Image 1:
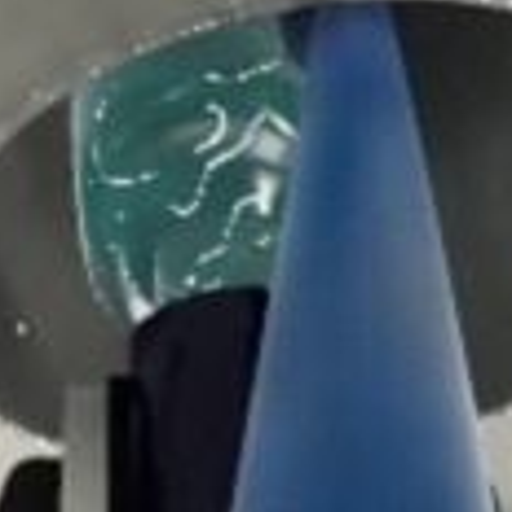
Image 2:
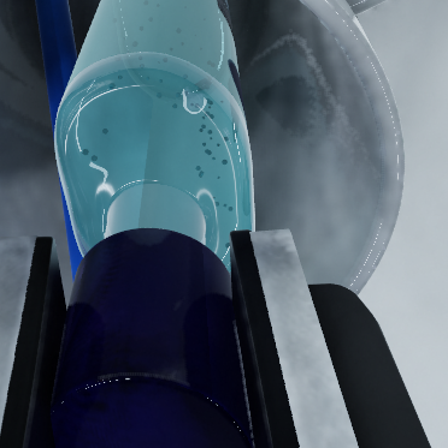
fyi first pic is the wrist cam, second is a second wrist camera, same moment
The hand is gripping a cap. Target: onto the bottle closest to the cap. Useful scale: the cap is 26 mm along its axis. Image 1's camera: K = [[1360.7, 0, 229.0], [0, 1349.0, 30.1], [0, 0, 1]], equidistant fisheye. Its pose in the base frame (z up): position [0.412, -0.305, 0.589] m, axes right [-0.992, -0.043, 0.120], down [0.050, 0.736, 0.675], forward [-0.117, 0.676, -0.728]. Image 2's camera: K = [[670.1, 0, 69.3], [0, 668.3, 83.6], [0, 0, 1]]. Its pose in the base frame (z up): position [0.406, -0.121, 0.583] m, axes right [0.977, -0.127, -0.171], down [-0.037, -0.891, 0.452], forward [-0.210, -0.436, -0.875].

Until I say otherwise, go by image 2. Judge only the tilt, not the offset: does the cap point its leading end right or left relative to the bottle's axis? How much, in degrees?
left, 1 deg
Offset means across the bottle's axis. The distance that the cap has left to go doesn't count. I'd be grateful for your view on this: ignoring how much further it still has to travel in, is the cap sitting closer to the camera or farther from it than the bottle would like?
farther
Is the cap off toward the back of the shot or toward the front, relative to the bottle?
Toward the back
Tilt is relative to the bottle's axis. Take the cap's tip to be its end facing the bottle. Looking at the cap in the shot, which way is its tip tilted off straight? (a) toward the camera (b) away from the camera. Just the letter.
b
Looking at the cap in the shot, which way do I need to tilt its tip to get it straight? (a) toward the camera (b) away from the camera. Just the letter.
a
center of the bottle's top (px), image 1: (221, 257)
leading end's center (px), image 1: (235, 342)
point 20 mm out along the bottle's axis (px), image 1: (244, 412)
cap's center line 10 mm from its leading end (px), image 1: (244, 427)
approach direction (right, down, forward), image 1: [-0.12, -0.68, 0.73]
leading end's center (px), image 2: (152, 292)
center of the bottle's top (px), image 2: (156, 225)
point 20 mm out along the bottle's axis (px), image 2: (147, 322)
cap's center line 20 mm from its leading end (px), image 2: (146, 410)
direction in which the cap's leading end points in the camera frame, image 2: [0.15, -0.39, 0.91]
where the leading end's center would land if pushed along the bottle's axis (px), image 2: (157, 234)
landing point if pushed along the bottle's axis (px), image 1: (221, 247)
